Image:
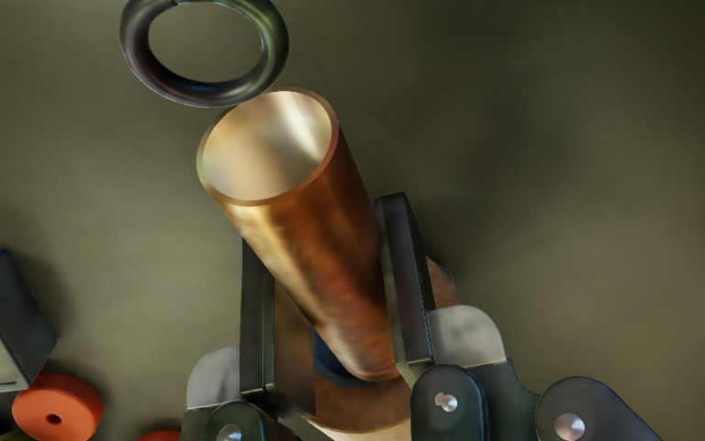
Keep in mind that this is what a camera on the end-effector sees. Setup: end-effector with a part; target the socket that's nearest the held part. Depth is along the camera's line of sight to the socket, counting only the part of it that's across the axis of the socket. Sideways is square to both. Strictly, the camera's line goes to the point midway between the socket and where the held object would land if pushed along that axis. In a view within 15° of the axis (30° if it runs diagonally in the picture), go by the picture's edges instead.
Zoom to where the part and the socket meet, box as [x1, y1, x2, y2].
[160, 71, 530, 441]
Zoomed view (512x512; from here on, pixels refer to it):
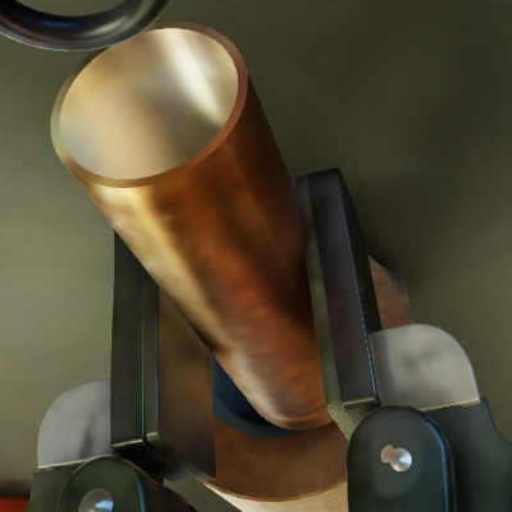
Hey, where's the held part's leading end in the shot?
(302, 370)
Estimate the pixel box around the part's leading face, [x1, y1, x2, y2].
[244, 314, 362, 429]
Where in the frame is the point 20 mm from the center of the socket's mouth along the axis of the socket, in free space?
(254, 318)
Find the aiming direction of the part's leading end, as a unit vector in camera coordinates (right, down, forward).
[0.24, 0.51, 0.82]
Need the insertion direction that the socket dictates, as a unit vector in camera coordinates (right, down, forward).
[0.20, 0.46, 0.86]
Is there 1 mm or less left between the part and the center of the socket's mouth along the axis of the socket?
No
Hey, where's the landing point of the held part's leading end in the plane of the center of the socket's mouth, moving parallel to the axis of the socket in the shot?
(306, 377)
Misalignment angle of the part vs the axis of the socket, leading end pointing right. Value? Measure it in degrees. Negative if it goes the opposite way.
0
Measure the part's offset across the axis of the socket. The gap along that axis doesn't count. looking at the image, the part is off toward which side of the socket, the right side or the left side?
the right side
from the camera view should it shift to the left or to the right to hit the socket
to the left
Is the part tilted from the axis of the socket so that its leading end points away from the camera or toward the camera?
Toward
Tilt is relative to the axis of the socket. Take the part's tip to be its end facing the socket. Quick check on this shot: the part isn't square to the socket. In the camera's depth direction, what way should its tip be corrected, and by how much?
Away from the camera, 4°
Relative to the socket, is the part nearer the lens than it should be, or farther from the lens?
Nearer
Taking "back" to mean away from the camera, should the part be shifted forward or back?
back
